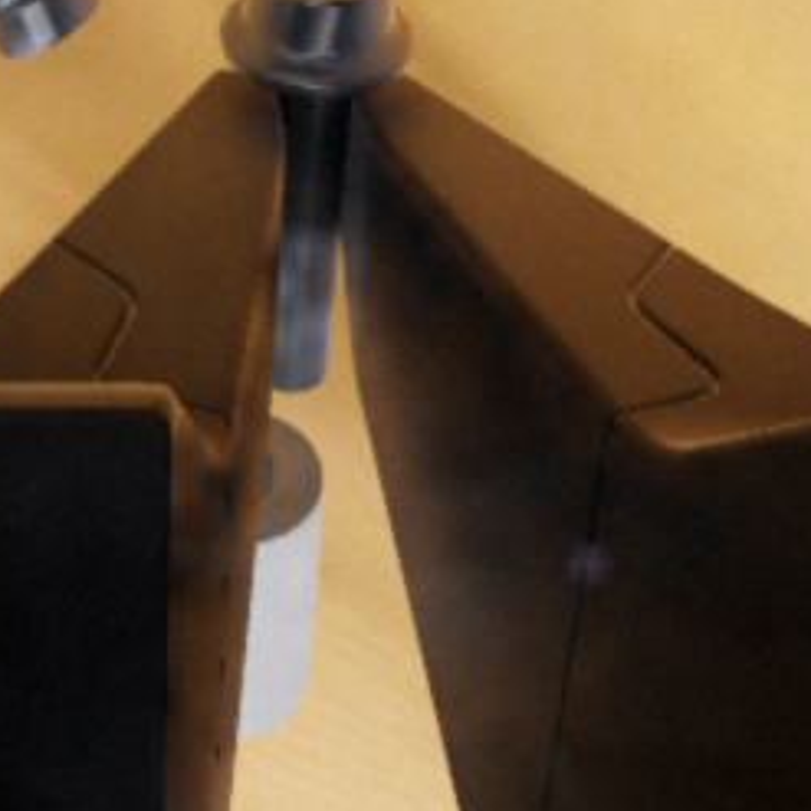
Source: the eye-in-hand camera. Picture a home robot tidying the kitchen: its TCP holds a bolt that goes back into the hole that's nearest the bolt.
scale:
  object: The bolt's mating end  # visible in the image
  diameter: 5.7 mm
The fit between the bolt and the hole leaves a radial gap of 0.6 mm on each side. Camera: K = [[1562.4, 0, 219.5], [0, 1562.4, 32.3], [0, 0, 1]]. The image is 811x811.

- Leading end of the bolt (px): (290, 368)
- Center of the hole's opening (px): (235, 473)
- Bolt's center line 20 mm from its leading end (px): (306, 163)
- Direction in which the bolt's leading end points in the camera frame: [-0.03, 0.84, 0.54]
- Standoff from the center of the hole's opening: 10.1 mm
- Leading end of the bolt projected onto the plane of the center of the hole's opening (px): (285, 459)
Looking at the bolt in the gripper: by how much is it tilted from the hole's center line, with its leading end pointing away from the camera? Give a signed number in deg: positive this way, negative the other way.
0
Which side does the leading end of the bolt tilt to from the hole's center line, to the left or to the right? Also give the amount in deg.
Left, 1°
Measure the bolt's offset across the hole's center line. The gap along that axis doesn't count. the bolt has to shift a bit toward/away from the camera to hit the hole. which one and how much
toward, 1.8 mm
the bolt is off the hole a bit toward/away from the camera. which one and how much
away, 1.8 mm
